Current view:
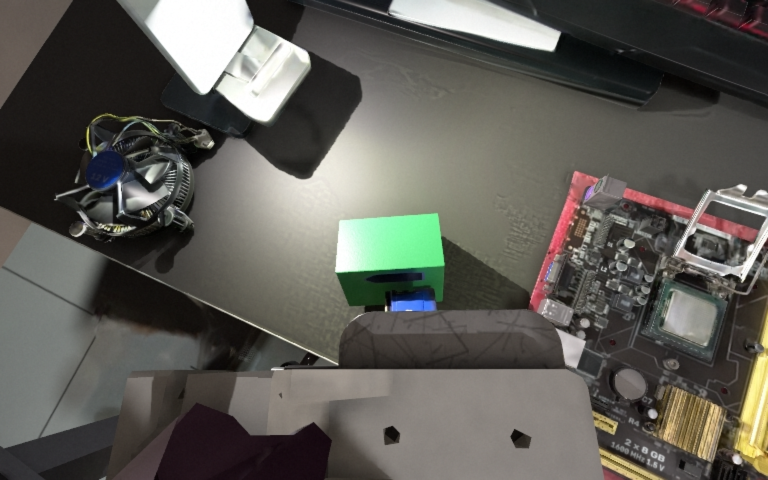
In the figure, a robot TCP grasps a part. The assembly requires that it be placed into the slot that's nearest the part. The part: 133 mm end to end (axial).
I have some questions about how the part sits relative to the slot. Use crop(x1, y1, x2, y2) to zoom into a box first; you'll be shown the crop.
crop(340, 220, 510, 390)
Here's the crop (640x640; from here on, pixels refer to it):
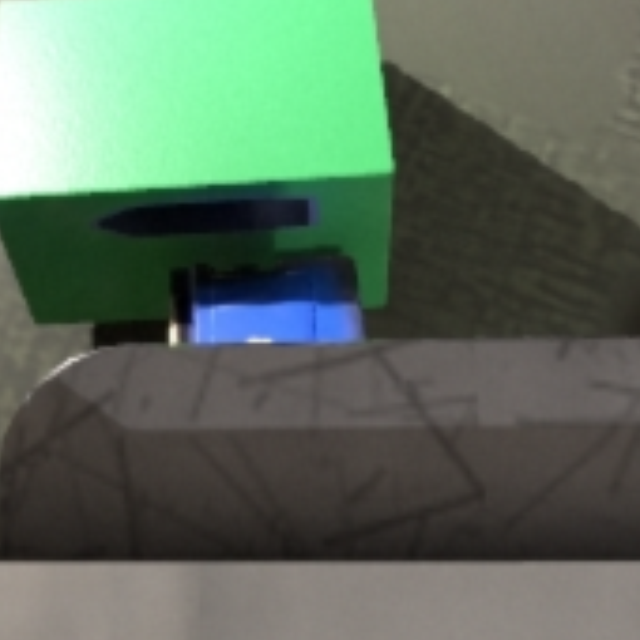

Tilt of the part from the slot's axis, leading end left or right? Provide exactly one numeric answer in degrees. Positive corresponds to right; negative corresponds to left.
0

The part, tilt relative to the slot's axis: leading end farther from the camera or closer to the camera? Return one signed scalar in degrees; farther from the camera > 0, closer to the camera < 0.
14

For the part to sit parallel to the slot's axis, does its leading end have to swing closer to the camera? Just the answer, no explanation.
yes

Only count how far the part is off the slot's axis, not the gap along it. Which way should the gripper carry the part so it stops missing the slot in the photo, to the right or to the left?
It should carry it to the left.

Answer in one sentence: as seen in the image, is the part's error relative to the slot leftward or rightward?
Its error is rightward.

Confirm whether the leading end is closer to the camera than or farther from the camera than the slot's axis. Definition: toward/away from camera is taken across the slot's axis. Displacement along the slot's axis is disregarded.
farther

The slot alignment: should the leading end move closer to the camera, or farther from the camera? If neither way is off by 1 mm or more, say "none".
closer

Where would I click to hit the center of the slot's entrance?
(203,218)

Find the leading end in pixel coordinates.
(261,266)

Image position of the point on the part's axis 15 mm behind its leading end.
(264,331)

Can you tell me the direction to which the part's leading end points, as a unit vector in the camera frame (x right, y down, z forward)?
[0.01, -0.63, 0.78]

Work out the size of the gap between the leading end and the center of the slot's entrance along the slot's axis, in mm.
3.1 mm

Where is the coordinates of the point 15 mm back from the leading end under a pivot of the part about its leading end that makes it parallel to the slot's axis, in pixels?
(265,343)

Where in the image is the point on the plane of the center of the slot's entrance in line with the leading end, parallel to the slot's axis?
(260,251)
